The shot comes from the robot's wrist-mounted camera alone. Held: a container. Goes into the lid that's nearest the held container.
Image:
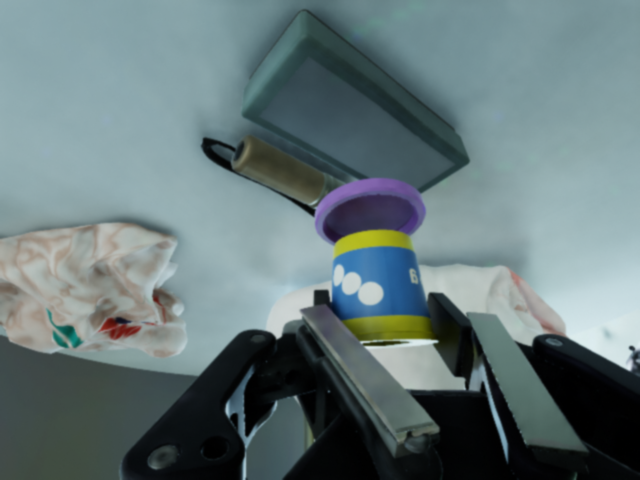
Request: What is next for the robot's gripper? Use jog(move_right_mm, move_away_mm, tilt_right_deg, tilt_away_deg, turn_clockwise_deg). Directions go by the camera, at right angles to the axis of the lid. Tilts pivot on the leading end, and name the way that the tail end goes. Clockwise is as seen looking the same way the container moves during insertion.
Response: jog(0.1, -10.8, 2, -10, 0)

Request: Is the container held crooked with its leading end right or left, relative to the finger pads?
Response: left
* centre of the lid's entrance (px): (369, 223)
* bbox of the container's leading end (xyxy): [333, 229, 412, 256]
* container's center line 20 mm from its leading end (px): (375, 284)
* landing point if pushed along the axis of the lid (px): (370, 235)
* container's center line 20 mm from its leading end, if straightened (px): (377, 281)
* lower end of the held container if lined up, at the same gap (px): (370, 232)
